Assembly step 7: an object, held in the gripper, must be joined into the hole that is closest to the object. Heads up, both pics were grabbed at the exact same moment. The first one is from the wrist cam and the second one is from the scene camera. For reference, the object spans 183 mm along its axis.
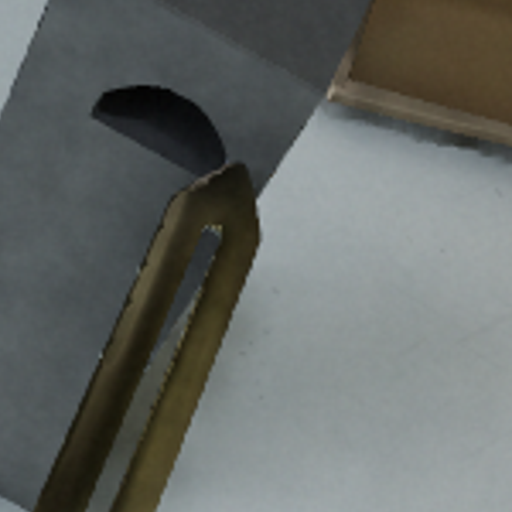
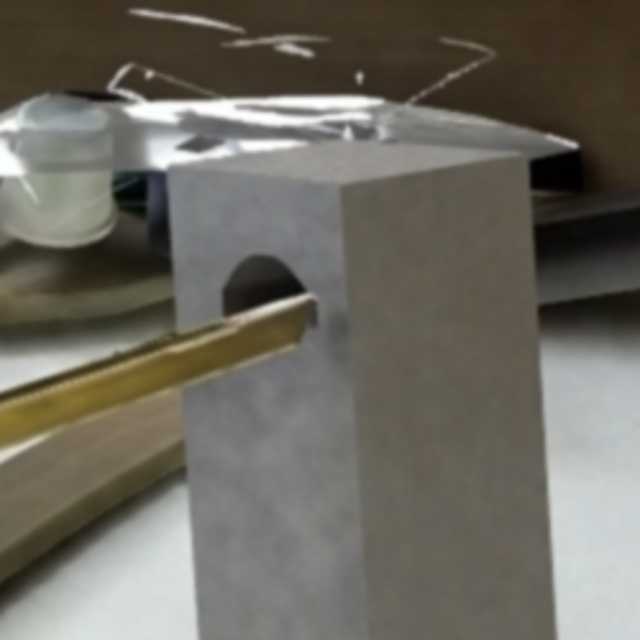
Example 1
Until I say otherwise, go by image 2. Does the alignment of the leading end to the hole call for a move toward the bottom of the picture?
No
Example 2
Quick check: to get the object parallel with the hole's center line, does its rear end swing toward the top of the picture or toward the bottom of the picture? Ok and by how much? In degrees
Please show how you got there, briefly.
Leading end at (314, 297)
30 mm back along its center line: (27, 411)
If it were straight, that would be at (11, 363)
The difference has a component of 50.4 px toward the bottom of the picture
At about 13.24 px/mm, that's 50.4 / 13.24 = 3.8 mm
Its rear end leans asin(3.8 / 30) = 7° that way, so its leading end points toward the top of the picture
Answer: Up, 7°
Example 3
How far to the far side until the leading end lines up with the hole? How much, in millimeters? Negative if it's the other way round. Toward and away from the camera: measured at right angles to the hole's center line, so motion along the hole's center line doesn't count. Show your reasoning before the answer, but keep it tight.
Image 2: leading end at (314, 297), hole at (267, 294)
Image 1: leading end at (240, 164), hole at (166, 124)
Let g be the gap along the axis, d the offset away from image 2's camera, and s the offset downward in image 2
s ≈ 1.2 mm
In image 2 it looks -3.9 mm out along the axis: 0.81 g + 0.59 d = -3.9
In image 1 it looks 8.3 mm across the axis (right is positive): -0.96 d + 0.26 s = 8.3
Solving: g = 1.2 mm, d = -8.3 mm
Answer: 8.3
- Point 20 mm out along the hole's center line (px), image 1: (97, 246)
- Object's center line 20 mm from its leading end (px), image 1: (176, 312)
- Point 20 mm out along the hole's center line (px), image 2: (80, 333)
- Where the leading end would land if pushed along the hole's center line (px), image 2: (323, 295)
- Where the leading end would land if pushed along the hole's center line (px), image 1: (244, 158)
